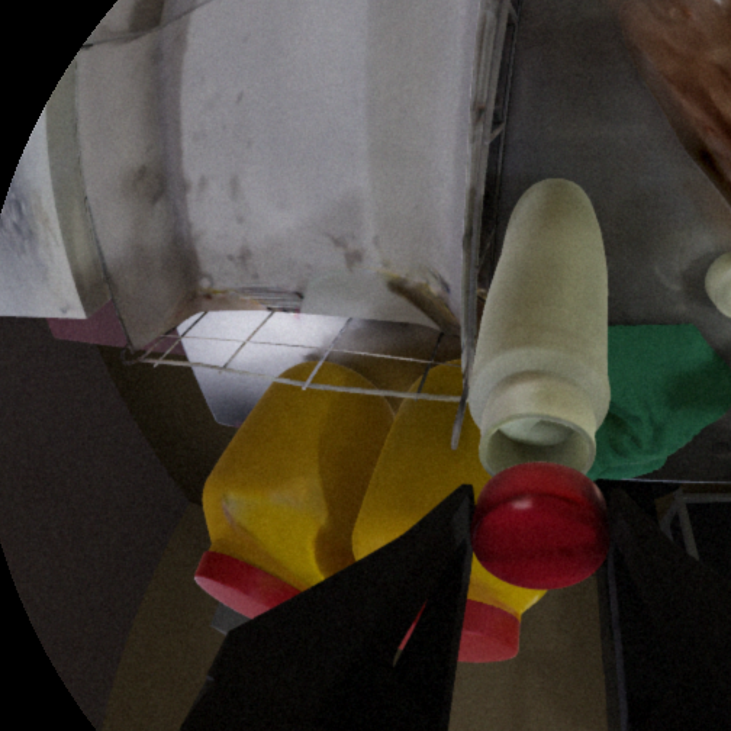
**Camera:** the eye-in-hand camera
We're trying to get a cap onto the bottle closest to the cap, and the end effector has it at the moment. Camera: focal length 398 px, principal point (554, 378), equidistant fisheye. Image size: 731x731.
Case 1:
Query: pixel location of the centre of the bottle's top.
(536, 457)
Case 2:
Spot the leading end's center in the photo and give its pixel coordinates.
(541, 515)
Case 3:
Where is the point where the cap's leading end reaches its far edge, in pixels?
(539, 560)
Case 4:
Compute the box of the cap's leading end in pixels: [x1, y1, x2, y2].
[476, 461, 606, 560]
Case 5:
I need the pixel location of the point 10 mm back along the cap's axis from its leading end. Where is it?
(540, 538)
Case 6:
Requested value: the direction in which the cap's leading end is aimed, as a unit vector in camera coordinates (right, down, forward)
[0.00, -0.35, 0.94]
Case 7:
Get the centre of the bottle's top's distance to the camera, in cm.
11.1 cm
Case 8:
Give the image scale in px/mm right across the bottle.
3.6
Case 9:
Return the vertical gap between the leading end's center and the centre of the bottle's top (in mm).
9.2
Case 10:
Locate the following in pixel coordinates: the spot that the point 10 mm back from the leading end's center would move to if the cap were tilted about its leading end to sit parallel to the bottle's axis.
(540, 545)
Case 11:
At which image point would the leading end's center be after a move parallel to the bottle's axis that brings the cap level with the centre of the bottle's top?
(541, 490)
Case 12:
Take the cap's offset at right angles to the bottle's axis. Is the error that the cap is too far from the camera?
Yes
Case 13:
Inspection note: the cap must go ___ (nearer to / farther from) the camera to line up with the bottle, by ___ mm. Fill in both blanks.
Nearer to, 15.9 mm
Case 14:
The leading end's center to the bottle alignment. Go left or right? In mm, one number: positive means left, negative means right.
1.7
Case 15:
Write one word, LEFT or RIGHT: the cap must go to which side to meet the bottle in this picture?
LEFT
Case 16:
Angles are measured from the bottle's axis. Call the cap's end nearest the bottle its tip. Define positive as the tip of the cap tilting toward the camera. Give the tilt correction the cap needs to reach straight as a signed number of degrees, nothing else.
17
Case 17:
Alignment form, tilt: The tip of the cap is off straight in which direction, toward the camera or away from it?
The tip is off straight by 17° away from the camera.
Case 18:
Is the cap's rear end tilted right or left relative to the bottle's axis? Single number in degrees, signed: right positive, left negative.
-1
